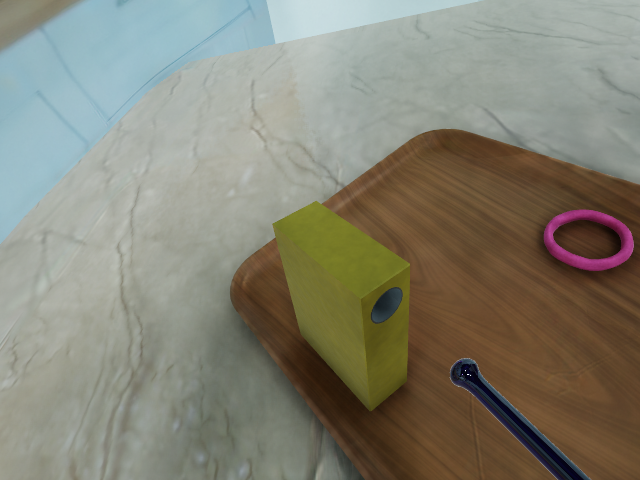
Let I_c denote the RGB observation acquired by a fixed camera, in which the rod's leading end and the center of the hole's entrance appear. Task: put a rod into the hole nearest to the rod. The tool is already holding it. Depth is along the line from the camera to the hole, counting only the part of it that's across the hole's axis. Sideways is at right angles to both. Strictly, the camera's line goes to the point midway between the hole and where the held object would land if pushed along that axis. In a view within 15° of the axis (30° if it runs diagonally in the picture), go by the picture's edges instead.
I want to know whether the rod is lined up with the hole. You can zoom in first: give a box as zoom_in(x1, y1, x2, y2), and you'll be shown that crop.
zoom_in(290, 190, 580, 480)
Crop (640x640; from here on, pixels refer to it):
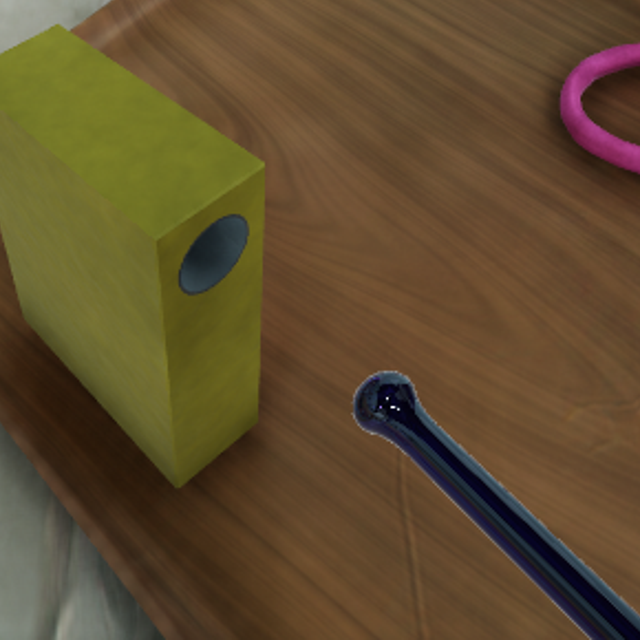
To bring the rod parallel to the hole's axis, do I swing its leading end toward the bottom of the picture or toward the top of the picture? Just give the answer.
Down
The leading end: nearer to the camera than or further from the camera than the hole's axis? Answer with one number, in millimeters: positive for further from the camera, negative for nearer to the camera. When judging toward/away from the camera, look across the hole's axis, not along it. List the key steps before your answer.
Leading end at (364, 383), hole at (214, 255)
Gap along the axis ≈ 28.3 mm
Pushed straight in, it lands at (230, 273)
Its miss has a component of 24.0 px further from the camera
Scale that way ≈ 2.81 px/mm
Offset = 24.0 / 2.81 = 8.5 mm
=> 8.5
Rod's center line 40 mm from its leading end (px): (617, 630)
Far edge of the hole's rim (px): (230, 268)
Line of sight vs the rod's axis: 73 degrees
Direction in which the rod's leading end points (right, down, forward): [-0.52, -0.52, 0.67]
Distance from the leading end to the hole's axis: 8.5 mm
